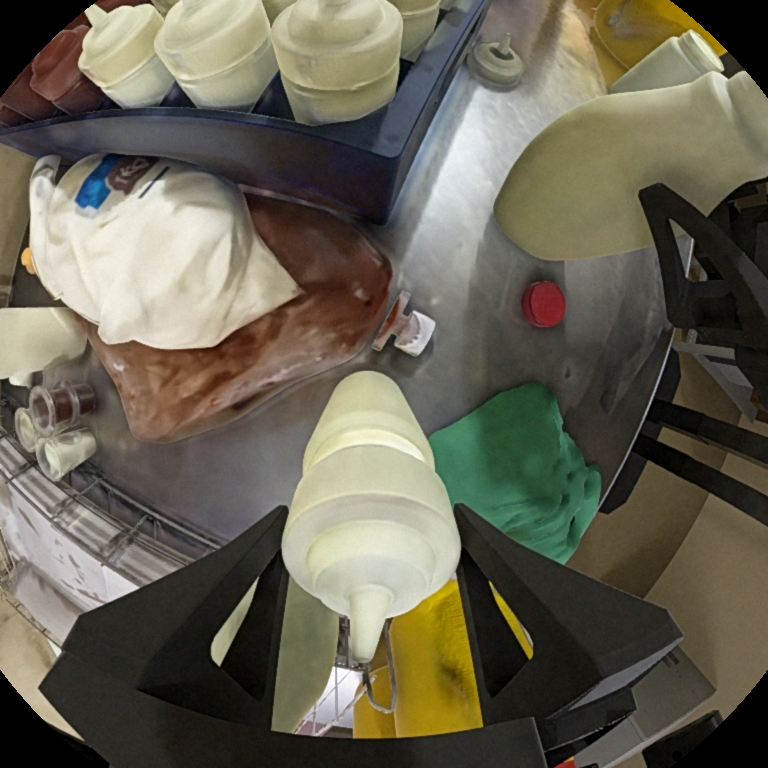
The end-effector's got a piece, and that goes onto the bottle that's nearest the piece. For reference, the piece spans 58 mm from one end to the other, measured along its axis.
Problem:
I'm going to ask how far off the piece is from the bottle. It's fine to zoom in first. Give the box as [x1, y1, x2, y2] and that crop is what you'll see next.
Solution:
[120, 370, 480, 730]
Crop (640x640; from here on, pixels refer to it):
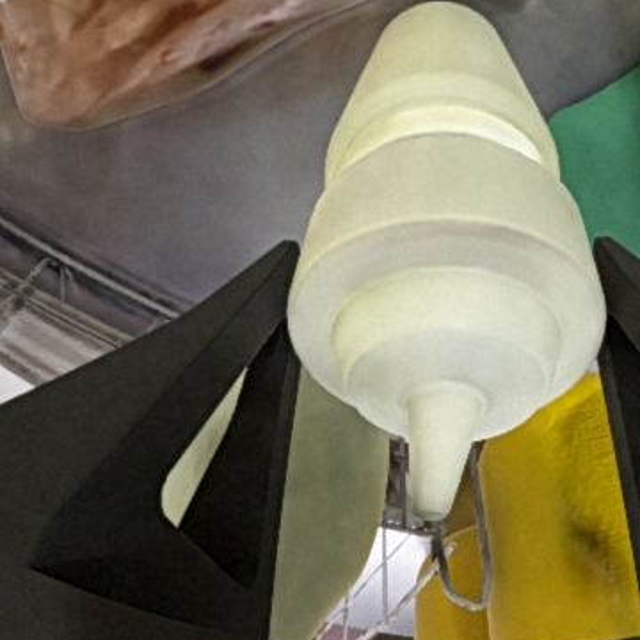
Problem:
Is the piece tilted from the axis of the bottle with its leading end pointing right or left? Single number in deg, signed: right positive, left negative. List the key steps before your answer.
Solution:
Leading end at (446, 255)
50 mm back along its center line: (446, 481)
If it were straight, that would be at (455, 457)
The difference has a component of 10.4 px left
At about 7.86 px/mm, that's 10.4 / 7.86 = 1.3 mm
Its rear end leans asin(1.3 / 50) = 1° that way, so its leading end points right
So: 1
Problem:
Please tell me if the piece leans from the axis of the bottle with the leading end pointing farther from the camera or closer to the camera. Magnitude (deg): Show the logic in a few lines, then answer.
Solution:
If it were straight, the piece would be seen about 32° from end-on
It's seen about 40° from end-on
Its rear end leans 40 - 32 = 8° farther from the camera, so its leading end points closer to the camera
So: 8° closer
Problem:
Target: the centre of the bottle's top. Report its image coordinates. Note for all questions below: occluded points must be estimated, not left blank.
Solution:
(444, 243)
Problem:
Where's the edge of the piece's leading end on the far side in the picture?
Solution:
(450, 345)
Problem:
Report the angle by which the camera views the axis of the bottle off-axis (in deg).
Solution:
31
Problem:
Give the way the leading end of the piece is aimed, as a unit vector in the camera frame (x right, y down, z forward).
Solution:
[-0.03, -0.30, 0.95]
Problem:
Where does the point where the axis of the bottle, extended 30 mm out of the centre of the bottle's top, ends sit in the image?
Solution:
(447, 338)
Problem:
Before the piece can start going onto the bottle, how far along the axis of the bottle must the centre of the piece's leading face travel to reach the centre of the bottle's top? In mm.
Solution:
4.4 mm
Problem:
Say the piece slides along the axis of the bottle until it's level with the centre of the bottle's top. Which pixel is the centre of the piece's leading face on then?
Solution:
(446, 243)
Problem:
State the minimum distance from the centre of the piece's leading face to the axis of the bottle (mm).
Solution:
0.5
